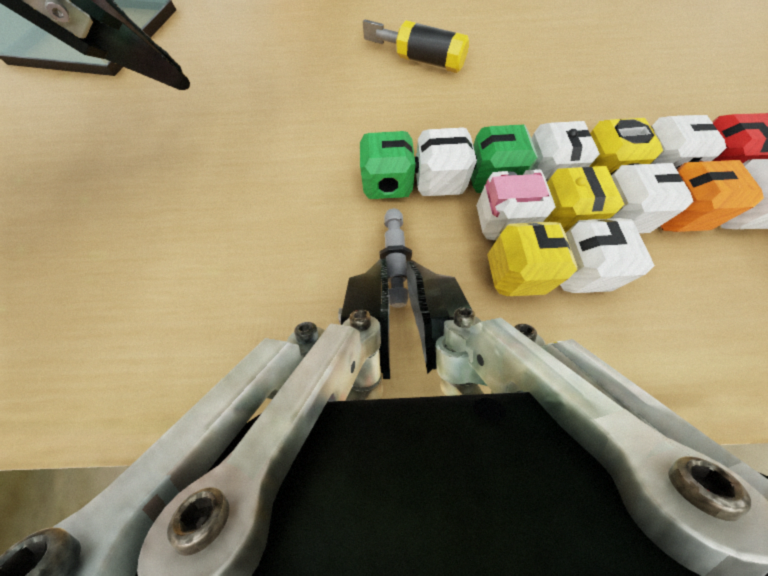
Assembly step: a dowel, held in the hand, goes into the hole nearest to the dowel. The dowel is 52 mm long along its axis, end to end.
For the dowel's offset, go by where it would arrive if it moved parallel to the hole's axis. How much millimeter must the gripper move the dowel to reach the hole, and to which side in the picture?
1.7 mm to the left

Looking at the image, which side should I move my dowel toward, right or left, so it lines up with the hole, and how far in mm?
Left, 1.7 mm

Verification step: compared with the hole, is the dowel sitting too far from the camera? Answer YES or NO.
YES

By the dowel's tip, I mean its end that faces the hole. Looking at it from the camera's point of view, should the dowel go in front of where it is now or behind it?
front

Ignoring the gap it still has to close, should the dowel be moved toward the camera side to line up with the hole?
Yes
